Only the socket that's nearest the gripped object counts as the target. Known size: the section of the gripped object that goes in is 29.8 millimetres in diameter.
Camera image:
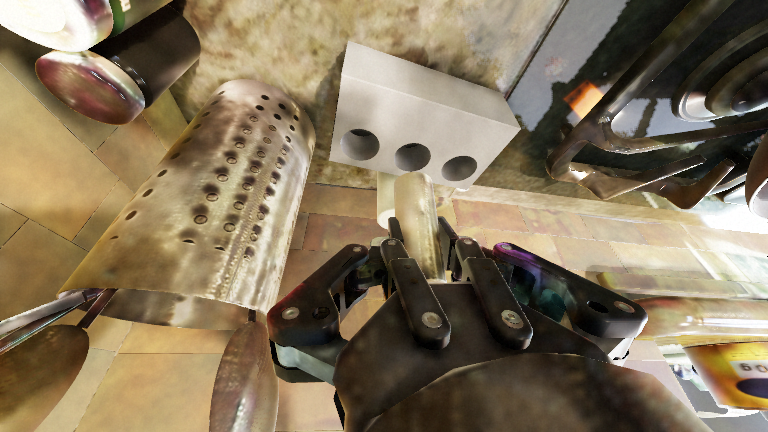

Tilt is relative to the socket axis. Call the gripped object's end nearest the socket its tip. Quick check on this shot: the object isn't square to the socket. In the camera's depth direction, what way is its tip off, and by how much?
Toward the camera, 4°
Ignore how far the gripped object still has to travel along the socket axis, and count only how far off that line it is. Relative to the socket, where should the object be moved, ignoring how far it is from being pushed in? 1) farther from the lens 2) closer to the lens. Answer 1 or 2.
1
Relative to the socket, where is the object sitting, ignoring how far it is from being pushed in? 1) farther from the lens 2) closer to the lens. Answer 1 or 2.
2
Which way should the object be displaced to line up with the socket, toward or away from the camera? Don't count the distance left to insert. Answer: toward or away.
away
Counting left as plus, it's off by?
1.7 mm
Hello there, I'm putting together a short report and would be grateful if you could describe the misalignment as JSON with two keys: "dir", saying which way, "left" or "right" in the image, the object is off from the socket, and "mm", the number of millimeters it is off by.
{"dir": "left", "mm": 1.7}
